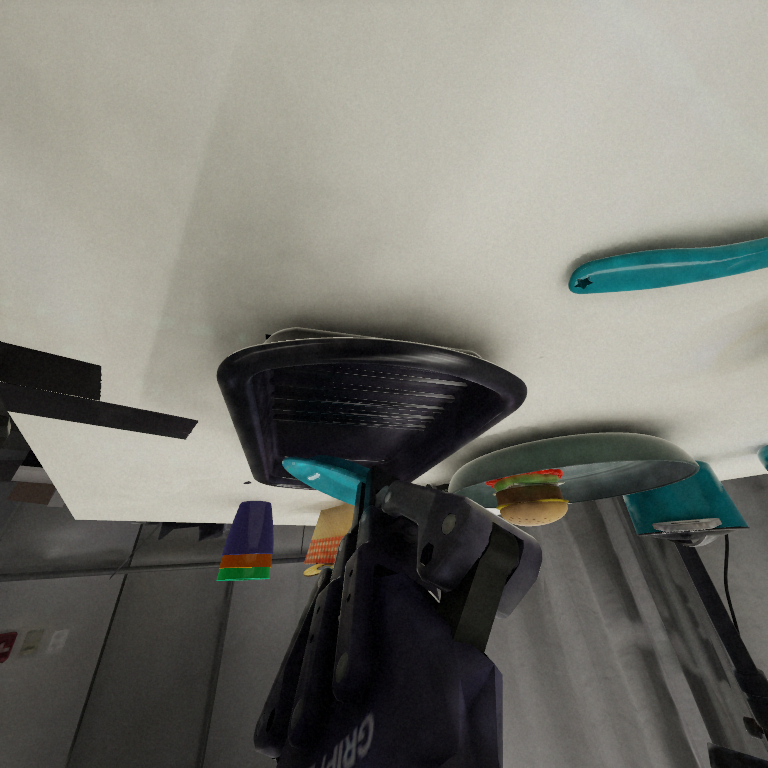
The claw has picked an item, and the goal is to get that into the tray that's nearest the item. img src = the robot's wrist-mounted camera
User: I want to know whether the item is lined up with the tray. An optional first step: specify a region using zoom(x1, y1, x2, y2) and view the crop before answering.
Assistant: zoom(200, 200, 660, 660)
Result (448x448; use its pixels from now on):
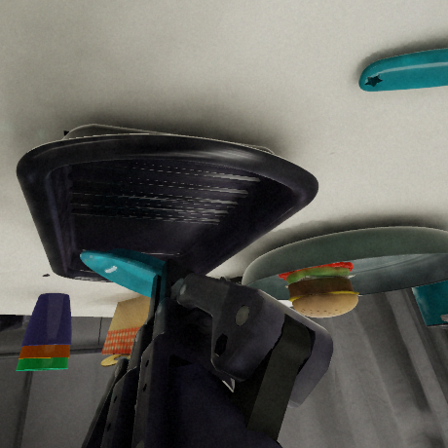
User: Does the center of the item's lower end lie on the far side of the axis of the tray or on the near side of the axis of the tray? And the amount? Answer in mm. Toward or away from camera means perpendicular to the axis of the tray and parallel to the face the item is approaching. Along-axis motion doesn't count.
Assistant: Unclear from this view: somewhere between 7 mm to the near side and 4 mm to the far side. A closer look or another angle would help.
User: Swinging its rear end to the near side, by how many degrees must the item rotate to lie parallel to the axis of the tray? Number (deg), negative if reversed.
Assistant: -1
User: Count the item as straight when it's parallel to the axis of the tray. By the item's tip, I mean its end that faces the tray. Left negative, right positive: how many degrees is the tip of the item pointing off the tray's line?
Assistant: 21°
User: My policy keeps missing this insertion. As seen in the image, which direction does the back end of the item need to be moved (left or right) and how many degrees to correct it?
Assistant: Right, 21 degrees
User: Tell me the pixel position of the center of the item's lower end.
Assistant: (150, 268)
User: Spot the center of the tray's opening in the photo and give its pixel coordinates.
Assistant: (149, 248)
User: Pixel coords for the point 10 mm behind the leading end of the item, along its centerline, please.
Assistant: (145, 281)
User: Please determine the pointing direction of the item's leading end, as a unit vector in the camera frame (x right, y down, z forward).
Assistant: [0.32, -0.79, 0.52]
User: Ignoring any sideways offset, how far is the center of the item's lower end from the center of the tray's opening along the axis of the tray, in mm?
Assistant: 15 mm
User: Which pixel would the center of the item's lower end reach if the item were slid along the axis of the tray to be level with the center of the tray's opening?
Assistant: (150, 248)
